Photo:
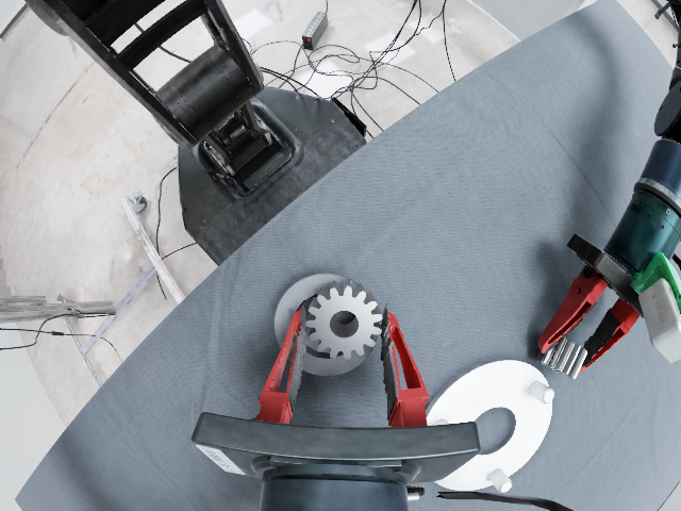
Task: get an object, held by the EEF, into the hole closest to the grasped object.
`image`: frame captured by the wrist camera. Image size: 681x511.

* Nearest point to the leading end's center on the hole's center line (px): [324, 328]

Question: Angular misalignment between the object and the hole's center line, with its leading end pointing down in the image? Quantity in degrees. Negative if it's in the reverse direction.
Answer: -8

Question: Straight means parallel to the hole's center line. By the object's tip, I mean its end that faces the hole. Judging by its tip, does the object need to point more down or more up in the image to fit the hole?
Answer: down

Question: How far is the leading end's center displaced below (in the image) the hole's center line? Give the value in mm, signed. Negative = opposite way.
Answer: -9.9

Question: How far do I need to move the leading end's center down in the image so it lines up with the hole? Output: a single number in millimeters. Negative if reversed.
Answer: 9.9
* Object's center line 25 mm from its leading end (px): [344, 324]

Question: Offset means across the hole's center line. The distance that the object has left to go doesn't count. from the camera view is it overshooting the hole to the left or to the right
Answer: to the right
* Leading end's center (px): [344, 312]

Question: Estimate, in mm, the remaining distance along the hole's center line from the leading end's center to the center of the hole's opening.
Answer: Can't tell exactly from nearly end-on: probably 0 to 21 mm. A side view would settle it.
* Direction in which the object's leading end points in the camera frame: [0.01, -0.06, 1.00]
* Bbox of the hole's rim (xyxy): [292, 293, 359, 358]
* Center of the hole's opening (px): [325, 326]
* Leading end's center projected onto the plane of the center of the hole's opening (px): [344, 311]
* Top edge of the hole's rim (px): [325, 292]
